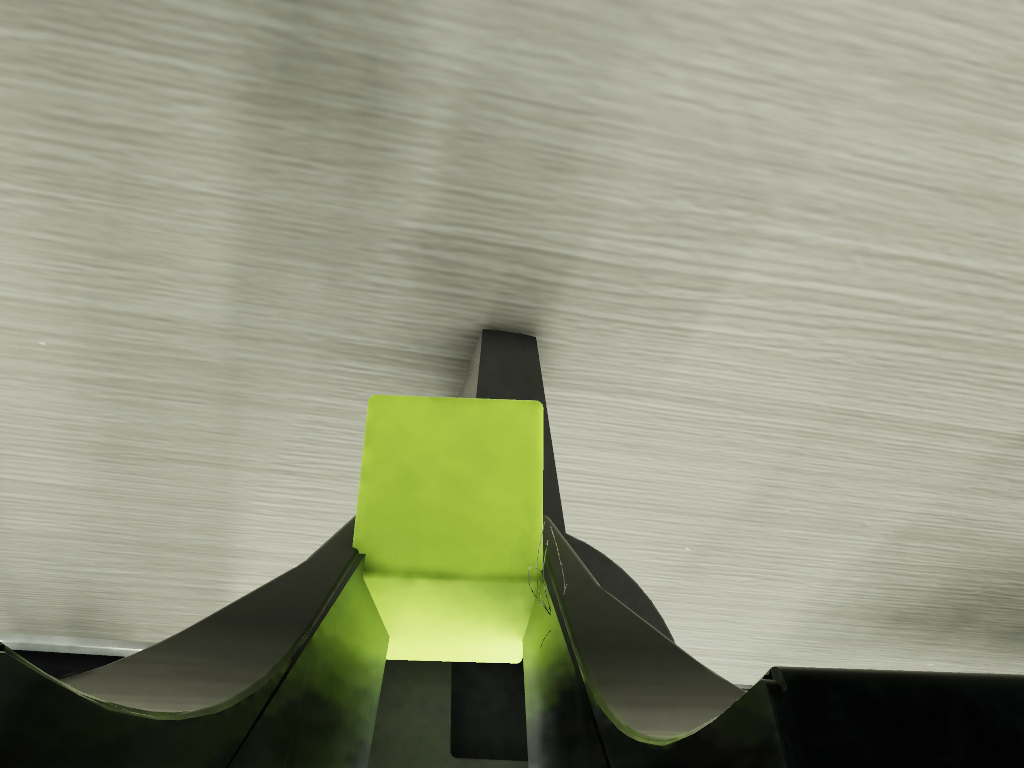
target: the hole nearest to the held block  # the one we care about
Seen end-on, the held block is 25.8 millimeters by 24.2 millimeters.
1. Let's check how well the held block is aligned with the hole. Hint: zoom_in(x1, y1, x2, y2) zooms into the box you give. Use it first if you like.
zoom_in(0, 148, 620, 768)
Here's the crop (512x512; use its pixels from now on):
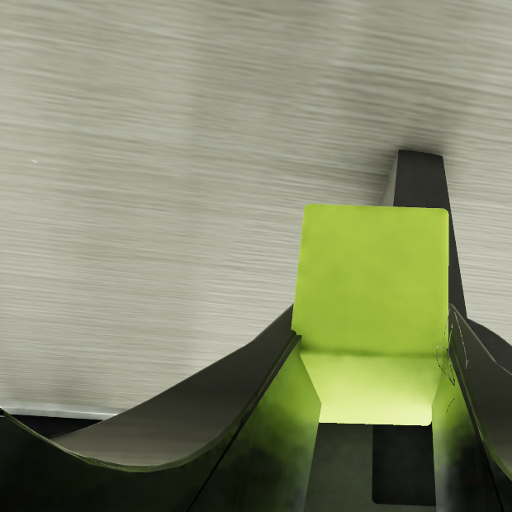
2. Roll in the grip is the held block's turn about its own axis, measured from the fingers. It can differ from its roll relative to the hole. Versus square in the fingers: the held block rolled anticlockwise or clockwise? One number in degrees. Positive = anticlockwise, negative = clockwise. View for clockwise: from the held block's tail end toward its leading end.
0
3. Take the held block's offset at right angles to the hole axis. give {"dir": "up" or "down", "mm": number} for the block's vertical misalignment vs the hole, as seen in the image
{"dir": "up", "mm": 5.5}
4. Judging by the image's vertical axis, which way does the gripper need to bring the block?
Down
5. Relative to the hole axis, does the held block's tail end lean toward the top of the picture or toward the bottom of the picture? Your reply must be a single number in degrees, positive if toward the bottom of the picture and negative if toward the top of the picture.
9
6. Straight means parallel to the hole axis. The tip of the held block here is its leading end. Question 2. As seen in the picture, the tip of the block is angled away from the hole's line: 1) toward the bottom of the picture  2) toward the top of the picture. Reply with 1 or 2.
2
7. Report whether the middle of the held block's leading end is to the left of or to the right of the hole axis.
left
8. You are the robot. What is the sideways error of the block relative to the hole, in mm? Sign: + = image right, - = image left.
-20.0 mm
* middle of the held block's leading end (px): (376, 364)
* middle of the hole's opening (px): (430, 441)
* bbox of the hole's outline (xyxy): [371, 378, 490, 508]
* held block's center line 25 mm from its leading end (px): (374, 327)
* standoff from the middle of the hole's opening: 28.9 mm
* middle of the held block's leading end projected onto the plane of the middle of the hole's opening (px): (352, 412)
